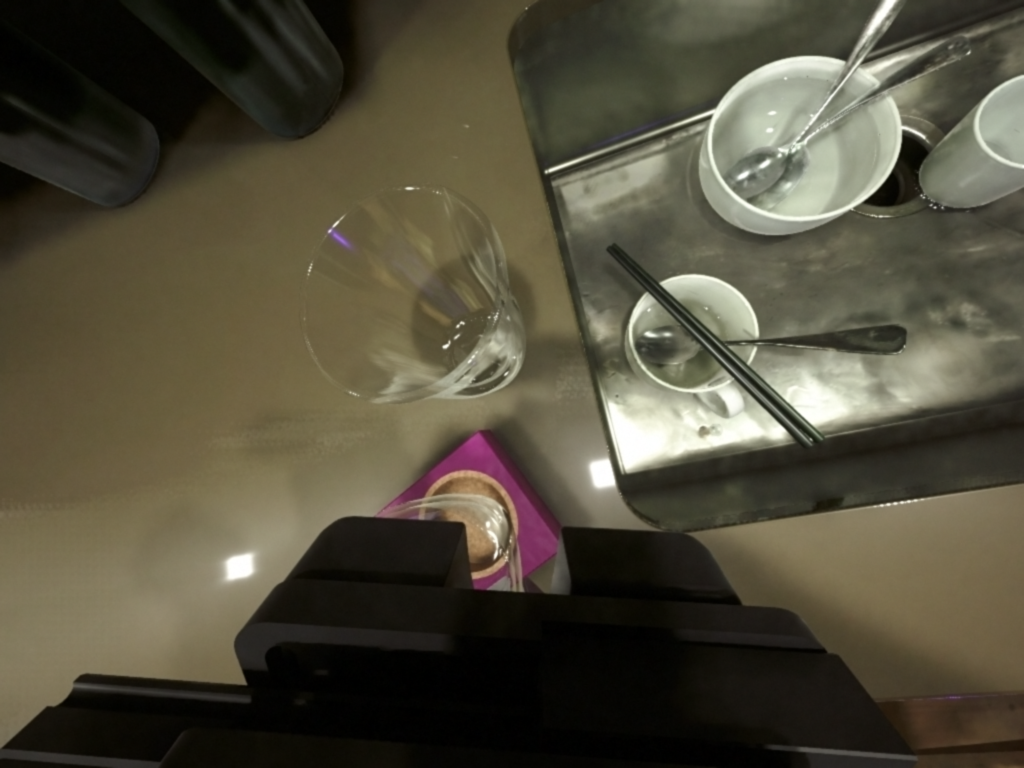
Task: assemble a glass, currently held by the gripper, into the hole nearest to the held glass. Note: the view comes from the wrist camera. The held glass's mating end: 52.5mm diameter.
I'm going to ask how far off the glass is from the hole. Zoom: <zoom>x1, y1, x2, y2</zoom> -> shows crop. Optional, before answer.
<zoom>360, 420, 580, 640</zoom>
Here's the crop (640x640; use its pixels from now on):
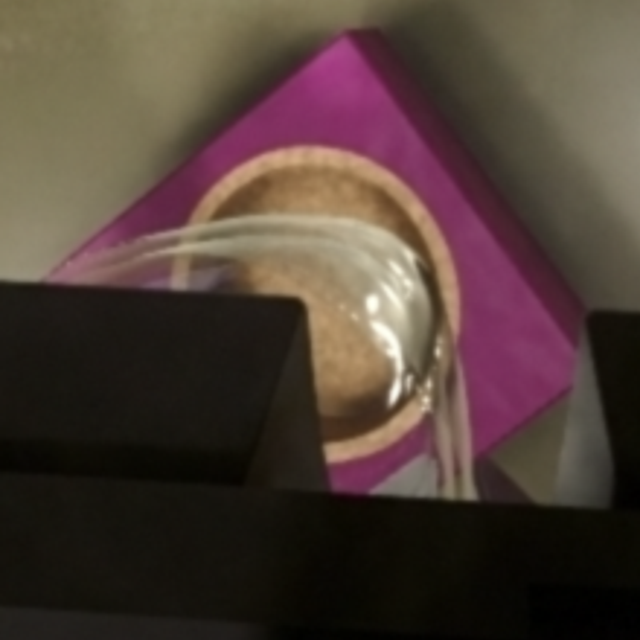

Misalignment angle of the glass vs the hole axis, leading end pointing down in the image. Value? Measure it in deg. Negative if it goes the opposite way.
-3

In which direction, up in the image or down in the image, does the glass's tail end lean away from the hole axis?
down

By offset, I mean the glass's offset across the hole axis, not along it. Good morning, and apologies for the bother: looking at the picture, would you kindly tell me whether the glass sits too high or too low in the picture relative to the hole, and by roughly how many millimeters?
Too low, by 4 mm

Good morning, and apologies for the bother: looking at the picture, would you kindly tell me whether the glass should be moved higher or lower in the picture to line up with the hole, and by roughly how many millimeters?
Higher, by 4 mm

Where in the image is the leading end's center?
x=338, y=327

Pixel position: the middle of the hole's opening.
x=310, y=301

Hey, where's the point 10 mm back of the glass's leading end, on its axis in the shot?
x=324, y=346

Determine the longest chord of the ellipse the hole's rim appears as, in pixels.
281

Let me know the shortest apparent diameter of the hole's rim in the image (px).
252

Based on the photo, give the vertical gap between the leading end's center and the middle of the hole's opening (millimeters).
1

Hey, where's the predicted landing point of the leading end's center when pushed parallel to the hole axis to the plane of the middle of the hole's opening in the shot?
x=340, y=326
